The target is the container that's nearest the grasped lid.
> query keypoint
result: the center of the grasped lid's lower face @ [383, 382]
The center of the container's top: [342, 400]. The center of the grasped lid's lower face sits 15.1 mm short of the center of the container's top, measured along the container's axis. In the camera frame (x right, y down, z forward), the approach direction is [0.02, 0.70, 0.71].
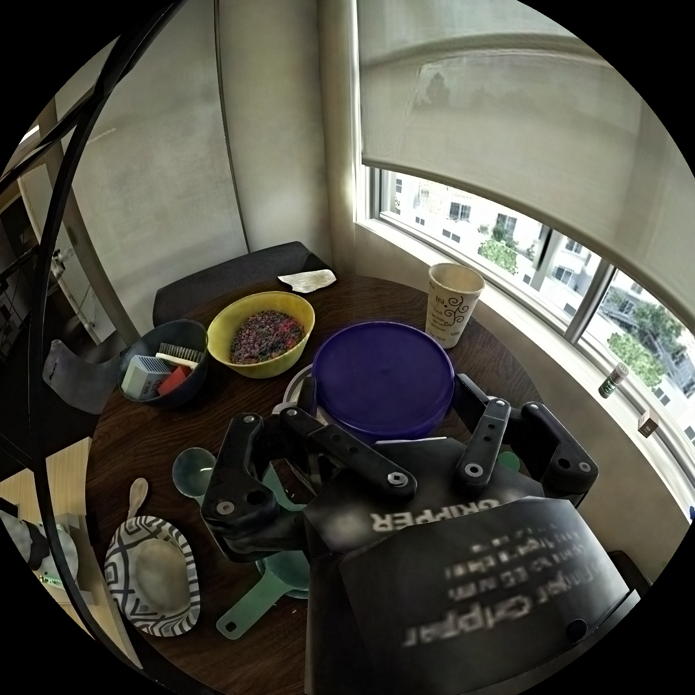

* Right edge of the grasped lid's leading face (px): [449, 384]
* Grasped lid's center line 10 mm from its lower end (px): [384, 373]
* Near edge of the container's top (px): [336, 459]
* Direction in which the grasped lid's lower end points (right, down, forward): [0.02, 0.69, 0.72]
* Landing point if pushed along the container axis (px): [381, 395]
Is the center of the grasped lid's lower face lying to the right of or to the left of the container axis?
Right
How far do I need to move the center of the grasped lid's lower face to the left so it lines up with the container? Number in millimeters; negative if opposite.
27.9
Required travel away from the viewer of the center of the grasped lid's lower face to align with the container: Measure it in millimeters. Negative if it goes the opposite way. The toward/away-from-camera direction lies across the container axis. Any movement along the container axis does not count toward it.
-5.7
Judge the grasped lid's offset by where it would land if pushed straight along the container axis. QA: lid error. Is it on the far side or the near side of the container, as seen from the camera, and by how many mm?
Far side, 5.7 mm
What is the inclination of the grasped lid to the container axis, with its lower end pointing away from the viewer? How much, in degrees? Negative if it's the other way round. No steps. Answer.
1
